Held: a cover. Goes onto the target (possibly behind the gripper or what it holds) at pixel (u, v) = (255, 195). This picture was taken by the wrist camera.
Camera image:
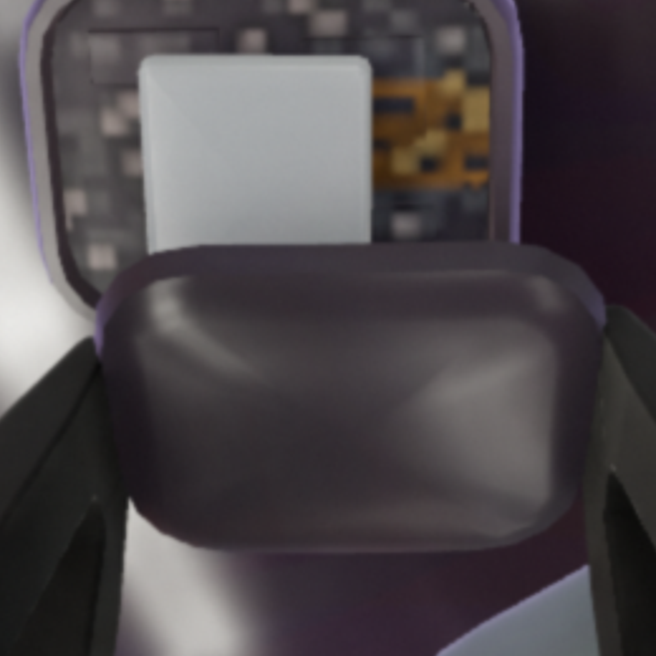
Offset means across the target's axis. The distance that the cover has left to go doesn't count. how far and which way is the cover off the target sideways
10.6 mm right

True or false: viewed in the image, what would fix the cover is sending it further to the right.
False

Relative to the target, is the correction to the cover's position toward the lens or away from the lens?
Toward the lens

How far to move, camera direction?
15.7 mm toward the camera.

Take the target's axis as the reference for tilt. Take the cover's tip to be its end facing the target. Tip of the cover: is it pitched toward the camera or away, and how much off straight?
Toward, 13°

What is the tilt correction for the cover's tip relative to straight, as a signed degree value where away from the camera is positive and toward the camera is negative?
+13°

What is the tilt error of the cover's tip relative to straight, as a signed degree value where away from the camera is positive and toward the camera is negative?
-13°

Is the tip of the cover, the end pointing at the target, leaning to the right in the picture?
No
